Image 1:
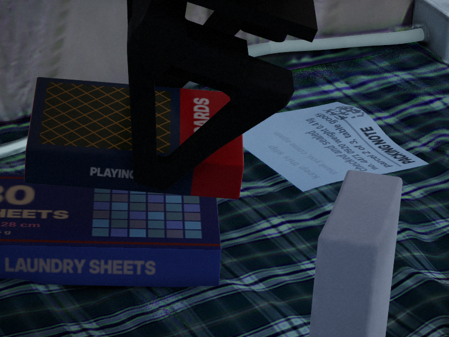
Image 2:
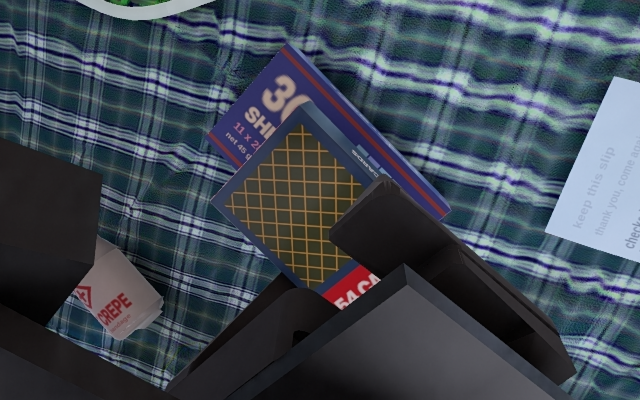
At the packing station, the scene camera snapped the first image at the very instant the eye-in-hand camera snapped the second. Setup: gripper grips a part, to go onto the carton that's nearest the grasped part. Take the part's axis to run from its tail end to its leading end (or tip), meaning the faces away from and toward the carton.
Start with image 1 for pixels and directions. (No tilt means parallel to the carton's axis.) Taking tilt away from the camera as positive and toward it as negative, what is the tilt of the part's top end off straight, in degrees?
-7°
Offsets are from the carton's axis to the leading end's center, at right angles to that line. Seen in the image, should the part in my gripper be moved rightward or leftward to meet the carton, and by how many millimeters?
Leftward, 19 mm
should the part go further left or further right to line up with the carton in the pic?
further left
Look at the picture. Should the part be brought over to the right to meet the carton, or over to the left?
left
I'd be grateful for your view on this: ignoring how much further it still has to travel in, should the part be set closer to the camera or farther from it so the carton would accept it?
farther
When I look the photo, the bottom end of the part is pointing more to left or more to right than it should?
left
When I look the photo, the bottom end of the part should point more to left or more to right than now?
right
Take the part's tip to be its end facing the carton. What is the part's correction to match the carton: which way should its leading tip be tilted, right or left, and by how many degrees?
Right, 3 degrees
